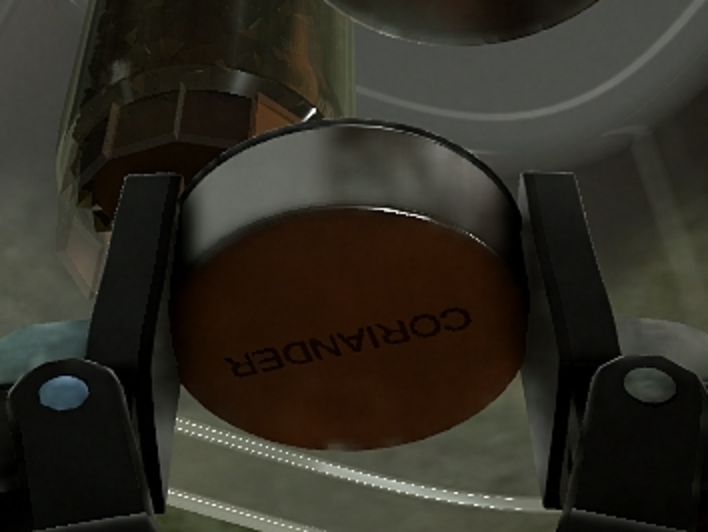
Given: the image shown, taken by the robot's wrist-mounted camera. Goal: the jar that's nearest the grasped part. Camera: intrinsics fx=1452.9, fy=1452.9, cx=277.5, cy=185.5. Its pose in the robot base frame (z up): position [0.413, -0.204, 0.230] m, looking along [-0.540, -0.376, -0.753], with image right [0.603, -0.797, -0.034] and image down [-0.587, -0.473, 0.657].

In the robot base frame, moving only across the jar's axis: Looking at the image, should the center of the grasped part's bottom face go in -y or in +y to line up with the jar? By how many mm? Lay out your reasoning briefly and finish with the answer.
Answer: Move right ≈ -18.8 mm, along [0.57, -0.82, 0.00]
Move away from the camera ≈ 6.6 mm, along [-0.82, -0.57, 0.00]
y: -18.8 × -0.82 + 6.6 × -0.57 = 11.7 mm
So: +y, 11.7 mm
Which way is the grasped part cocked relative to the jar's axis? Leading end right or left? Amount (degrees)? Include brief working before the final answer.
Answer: Leading end at (344, 253)
10 mm back along its center line: (345, 312)
If it were straight, that would be at (344, 311)
The difference has a component of 1.1 px right
At about 8.4 px/mm, that's 1.1 / 8.4 = 0.1 mm
Its tail end leans asin(0.1 / 10) = 1° that way, so its leading end points left
So: Left, 1°
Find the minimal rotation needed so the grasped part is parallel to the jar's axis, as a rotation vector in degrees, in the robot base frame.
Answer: [-1, 0, 0]
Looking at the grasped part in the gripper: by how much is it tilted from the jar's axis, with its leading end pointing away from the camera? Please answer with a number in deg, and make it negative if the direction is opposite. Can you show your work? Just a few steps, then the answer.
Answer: If it were straight, the grasped part would be seen about 44° from end-on
It's seen about 45° from end-on
Its tail end leans 45 - 44 = 1° away from the camera, so its leading end points toward the camera
So: -1
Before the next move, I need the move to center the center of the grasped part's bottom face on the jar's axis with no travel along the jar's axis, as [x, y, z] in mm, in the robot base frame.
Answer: [-16.1, 11.7, 0.0]
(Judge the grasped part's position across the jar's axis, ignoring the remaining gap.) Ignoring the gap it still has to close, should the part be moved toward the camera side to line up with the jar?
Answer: No
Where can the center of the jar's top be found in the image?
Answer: (196, 245)
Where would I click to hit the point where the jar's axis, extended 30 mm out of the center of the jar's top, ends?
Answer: (176, 424)
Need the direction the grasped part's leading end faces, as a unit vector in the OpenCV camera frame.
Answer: [0.02, -0.67, 0.74]
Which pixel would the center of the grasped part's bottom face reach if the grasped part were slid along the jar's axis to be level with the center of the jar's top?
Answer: (344, 215)
